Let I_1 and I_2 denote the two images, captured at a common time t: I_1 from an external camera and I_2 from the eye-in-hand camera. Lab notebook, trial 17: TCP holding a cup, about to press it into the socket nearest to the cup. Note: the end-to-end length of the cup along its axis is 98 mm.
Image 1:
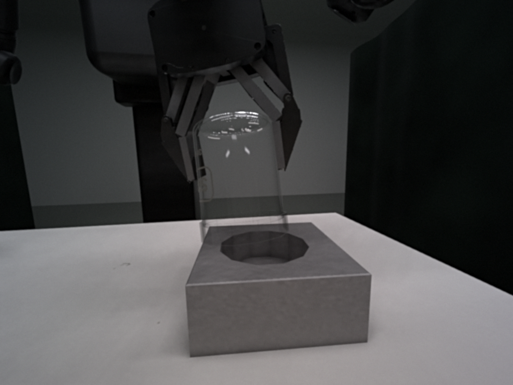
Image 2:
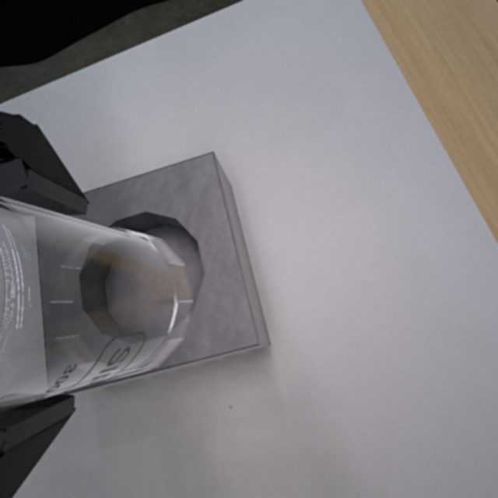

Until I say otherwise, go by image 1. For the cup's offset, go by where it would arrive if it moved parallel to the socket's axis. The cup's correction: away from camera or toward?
Toward the camera.
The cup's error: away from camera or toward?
Away from the camera.
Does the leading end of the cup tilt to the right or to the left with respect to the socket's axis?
right
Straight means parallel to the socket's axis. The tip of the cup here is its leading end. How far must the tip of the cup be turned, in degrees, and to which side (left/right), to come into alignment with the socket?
5 degrees, left
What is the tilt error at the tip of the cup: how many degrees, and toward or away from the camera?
8° toward the camera
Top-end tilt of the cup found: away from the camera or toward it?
The top end is tilted 8° away from the camera.
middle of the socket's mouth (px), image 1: (263, 244)
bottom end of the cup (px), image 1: (245, 234)
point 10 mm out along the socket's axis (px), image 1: (263, 233)
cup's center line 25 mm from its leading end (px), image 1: (242, 206)
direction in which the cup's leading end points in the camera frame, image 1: [0.11, 0.99, 0.01]
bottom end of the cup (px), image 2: (129, 301)
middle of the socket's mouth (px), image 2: (139, 274)
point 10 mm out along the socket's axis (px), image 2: (131, 271)
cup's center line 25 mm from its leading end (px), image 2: (98, 301)
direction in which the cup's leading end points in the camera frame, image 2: [0.29, 0.13, 0.95]
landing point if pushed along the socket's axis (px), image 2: (136, 303)
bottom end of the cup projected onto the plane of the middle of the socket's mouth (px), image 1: (245, 243)
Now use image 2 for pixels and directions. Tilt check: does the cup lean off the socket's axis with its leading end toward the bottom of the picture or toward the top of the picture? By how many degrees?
8° up
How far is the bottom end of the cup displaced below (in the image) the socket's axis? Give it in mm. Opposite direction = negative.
15.7
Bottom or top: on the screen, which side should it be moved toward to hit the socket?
top
